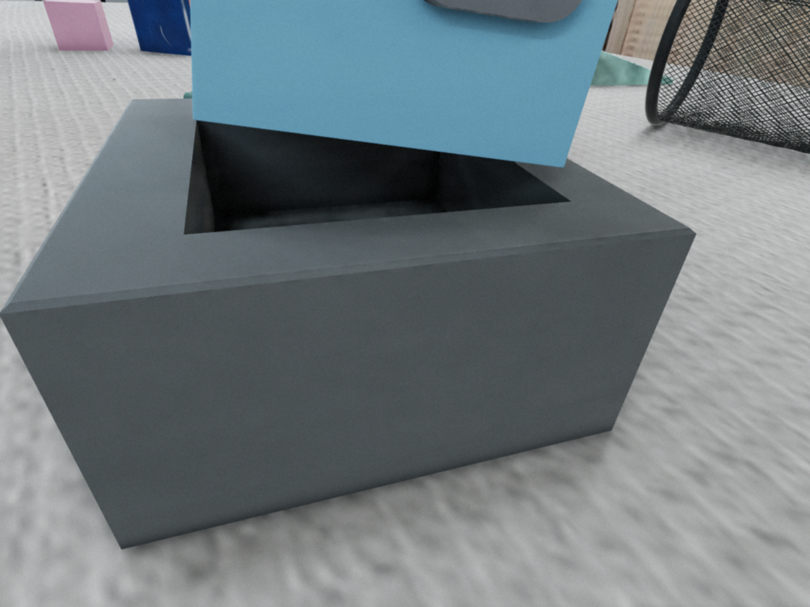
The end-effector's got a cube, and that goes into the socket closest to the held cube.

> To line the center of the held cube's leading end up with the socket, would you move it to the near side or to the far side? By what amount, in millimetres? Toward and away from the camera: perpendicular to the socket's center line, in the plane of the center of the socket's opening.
Near side, 0.6 mm
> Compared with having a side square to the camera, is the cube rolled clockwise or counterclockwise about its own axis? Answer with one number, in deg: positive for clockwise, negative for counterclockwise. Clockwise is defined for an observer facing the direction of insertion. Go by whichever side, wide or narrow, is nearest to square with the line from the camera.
-15
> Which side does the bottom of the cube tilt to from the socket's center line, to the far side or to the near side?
Near side
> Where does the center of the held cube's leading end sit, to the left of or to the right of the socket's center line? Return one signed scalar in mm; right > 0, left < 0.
+0.6
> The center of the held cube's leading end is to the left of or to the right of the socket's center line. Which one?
Right
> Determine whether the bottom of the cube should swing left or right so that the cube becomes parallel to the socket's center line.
Right
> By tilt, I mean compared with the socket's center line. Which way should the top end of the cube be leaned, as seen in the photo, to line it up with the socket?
Left
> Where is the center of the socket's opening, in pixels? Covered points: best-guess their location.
(355, 153)
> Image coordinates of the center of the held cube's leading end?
(359, 115)
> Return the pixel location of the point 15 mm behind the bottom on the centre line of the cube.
(372, 15)
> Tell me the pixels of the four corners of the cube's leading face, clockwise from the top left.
(203, 76), (439, 114), (565, 168), (192, 120)
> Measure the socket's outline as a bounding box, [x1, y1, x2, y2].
[182, 113, 573, 234]
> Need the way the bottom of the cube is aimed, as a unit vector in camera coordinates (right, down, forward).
[-0.18, 0.88, 0.45]
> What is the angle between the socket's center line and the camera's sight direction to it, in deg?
73°
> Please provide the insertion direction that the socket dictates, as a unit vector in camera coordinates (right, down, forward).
[-0.05, 0.82, 0.56]
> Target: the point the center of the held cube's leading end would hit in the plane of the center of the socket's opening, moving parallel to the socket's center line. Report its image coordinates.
(359, 152)
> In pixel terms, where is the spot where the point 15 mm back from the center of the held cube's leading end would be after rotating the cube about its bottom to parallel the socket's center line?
(359, 13)
